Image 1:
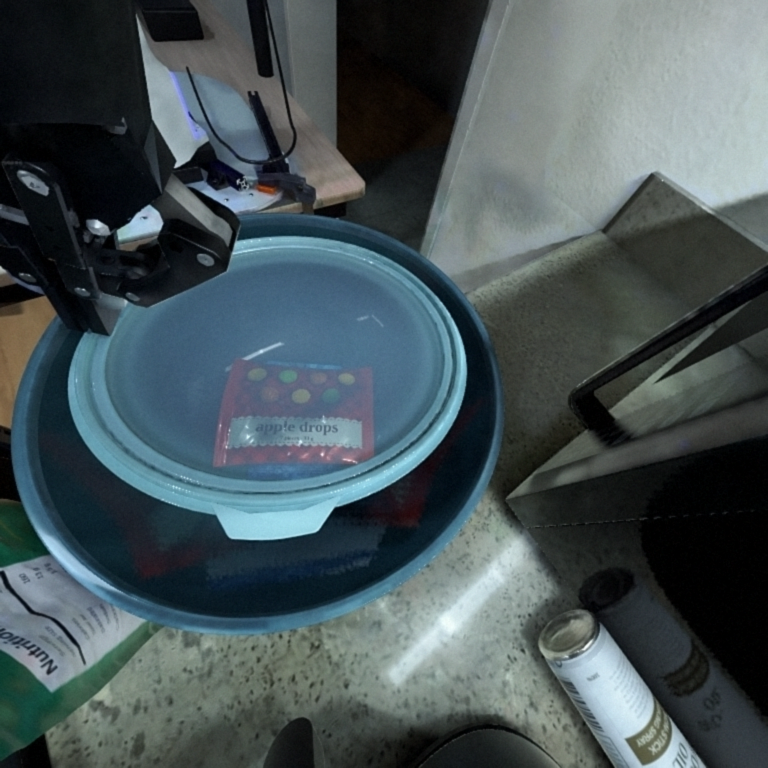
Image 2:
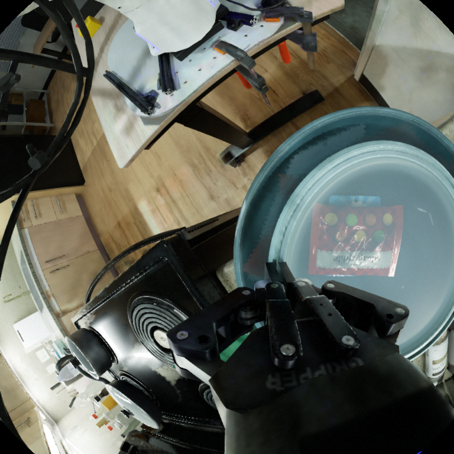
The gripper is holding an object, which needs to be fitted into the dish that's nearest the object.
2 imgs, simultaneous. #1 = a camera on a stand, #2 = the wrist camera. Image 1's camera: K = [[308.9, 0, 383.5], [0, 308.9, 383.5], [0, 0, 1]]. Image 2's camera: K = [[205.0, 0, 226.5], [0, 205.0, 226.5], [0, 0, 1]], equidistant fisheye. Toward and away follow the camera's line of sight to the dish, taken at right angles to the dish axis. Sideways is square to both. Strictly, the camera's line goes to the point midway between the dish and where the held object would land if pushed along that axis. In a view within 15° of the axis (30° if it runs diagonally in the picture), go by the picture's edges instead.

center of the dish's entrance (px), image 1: (293, 357)
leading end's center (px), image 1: (290, 344)
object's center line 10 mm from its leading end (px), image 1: (289, 333)
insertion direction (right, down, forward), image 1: [-0.14, 0.45, 0.88]
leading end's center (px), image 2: (386, 273)
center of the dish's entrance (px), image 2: (381, 267)
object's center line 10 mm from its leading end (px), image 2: (390, 276)
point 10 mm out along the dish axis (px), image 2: (384, 271)
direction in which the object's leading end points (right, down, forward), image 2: [0.37, -0.01, 0.93]
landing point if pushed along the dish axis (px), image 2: (381, 267)
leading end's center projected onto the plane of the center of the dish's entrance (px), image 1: (293, 357)

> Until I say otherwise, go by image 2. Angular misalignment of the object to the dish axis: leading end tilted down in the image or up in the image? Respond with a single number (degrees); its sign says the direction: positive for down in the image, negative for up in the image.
8

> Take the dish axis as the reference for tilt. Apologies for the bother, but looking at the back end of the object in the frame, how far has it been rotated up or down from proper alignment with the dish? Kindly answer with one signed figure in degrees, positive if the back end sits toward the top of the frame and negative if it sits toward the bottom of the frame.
+8°

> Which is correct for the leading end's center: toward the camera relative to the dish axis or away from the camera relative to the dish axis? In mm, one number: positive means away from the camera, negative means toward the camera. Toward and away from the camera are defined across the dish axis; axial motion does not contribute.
0

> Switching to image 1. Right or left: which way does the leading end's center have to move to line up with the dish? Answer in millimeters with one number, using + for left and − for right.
0
